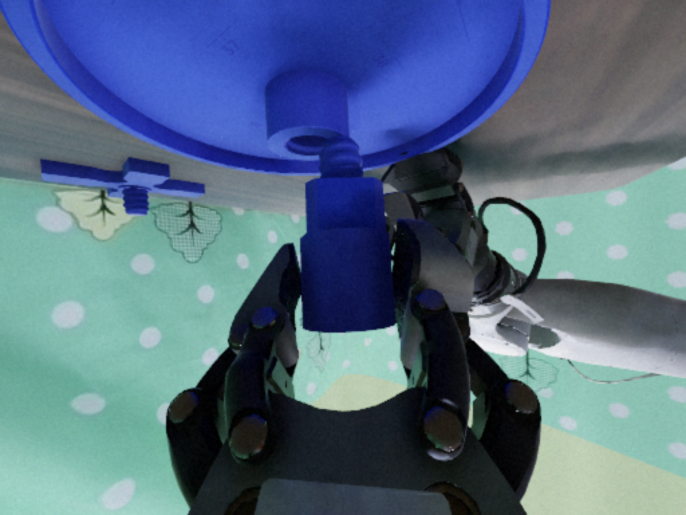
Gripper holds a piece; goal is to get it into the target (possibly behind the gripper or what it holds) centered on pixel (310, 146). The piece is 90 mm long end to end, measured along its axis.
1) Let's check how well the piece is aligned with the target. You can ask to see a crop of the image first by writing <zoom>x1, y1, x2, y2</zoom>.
<zoom>220, 80, 460, 320</zoom>
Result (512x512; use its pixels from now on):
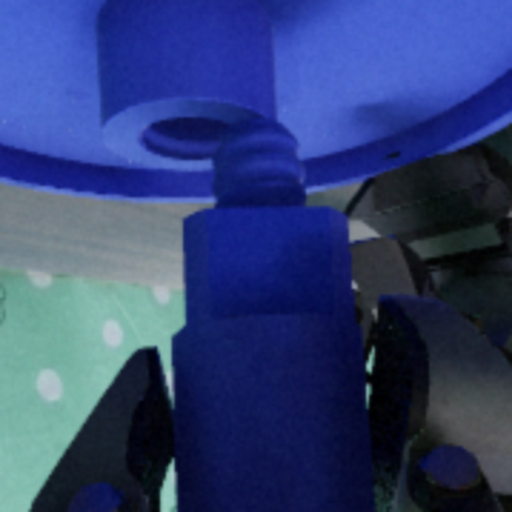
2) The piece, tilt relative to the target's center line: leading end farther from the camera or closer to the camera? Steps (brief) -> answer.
If it were straight, the piece would be seen about 68° from end-on
It's seen about 59° from end-on
Its rear end leans 68 - 59 = 9° closer to the camera, so its leading end points farther from the camera
Final answer: farther
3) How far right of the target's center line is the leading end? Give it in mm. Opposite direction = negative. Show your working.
Leading end at (256,137), target at (192,141)
Gap along the axis ≈ 2.1 mm
Pushed straight in, it lands at (255,128)
Its miss has a component of 63.5 px right
Scale that way ≈ 4.07 px/mm
Offset = 63.5 / 4.07 = 15.6 mm
Final answer: 15.6
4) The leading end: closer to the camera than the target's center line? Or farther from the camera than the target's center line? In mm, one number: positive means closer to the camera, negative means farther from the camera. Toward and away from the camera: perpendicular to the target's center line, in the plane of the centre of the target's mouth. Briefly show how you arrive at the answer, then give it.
Leading end at (256,137), target at (192,141)
Gap along the axis ≈ 2.1 mm
Pushed straight in, it lands at (255,128)
Its miss has a component of 11.2 px closer to the camera
Scale that way ≈ 1.69 px/mm
Offset = 11.2 / 1.69 = 6.6 mm
Final answer: 6.6
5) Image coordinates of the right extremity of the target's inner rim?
(244,139)
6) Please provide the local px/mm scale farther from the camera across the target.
1.6
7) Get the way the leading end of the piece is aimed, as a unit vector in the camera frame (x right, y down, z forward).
[-0.05, -0.99, 0.13]
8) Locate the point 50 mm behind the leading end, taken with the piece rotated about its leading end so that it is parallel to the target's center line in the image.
(265,344)
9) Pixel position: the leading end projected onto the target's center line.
(193,149)
